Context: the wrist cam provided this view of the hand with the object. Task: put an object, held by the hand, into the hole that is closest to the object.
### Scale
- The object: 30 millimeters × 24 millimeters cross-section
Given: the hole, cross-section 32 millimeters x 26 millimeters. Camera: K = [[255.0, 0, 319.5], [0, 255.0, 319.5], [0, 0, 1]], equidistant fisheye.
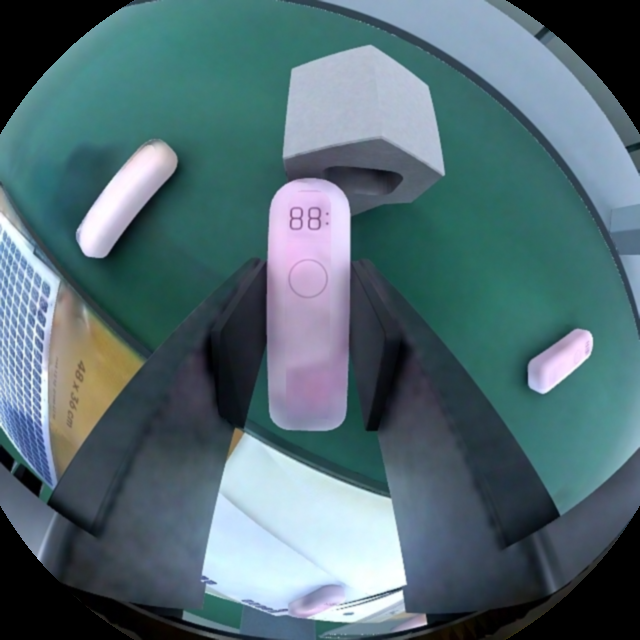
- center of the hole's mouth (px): [360, 182]
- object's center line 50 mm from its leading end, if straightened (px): [307, 308]
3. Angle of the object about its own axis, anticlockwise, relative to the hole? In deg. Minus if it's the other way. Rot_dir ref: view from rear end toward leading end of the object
1.3
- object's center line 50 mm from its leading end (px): [308, 308]
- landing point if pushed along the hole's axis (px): [310, 181]
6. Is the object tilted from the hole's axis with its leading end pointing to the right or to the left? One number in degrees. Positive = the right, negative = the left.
-0.5
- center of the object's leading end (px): [310, 185]
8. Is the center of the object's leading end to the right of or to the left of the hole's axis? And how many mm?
left, 20 mm
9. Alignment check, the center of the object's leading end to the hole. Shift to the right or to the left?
right
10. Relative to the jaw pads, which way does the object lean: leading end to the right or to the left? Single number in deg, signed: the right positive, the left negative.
-0.1
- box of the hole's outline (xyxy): [319, 165, 402, 195]
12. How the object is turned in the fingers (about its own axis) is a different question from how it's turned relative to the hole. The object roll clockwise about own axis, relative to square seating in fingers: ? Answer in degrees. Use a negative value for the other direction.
-0.4
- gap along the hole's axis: 2 mm
